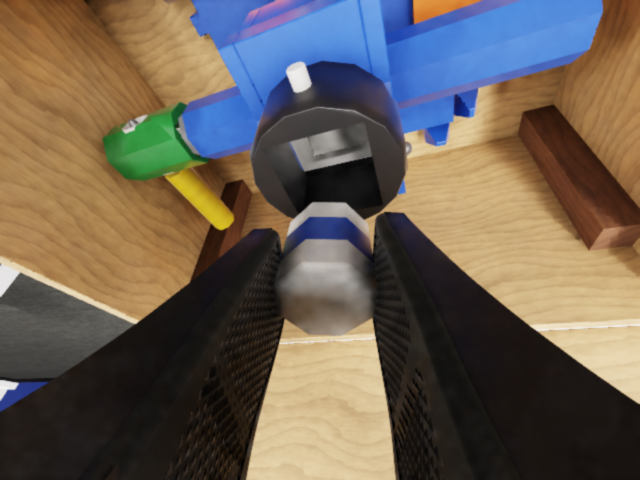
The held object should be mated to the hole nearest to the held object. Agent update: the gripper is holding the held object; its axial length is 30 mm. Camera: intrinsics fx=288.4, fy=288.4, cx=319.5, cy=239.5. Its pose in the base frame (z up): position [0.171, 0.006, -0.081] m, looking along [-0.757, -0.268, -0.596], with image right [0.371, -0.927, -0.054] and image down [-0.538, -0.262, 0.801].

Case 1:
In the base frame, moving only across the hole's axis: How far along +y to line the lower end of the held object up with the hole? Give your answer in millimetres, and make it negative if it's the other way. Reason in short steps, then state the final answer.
Move right ≈ -1.2 mm, along [0.36, -0.93, 0.00]
Move farther from the camera ≈ -10.3 mm, along [-0.93, -0.36, 0.00]
y: -1.2 × -0.93 + -10.3 × -0.36 = 4.8 mm
Answer: 4.8

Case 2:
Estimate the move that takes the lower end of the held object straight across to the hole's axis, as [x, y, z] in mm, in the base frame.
[9.2, 4.9, 0.0]

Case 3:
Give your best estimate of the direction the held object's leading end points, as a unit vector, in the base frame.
[-0.30, -0.13, -0.94]

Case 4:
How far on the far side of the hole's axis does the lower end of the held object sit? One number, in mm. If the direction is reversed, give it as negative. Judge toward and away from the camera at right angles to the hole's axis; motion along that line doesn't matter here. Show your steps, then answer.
Leading end at (329, 232), hole at (327, 179)
Gap along the axis ≈ 11.6 mm
Pushed straight in, it lands at (330, 204)
Its miss has a component of 24.4 px farther from the camera
Scale that way ≈ 2.36 px/mm
Offset = 24.4 / 2.36 = 10.3 mm
Answer: 10.3

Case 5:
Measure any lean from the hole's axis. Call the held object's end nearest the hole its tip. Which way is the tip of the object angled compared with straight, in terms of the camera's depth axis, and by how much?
Away from the camera, 19°

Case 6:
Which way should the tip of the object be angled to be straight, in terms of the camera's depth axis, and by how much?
Toward the camera, 19°

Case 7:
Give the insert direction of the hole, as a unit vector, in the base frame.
[0.00, 0.00, -1.00]
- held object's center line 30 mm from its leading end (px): (324, 308)
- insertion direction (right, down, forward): [0.05, -0.80, 0.60]
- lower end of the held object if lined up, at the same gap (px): (325, 208)
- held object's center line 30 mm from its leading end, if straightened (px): (324, 331)
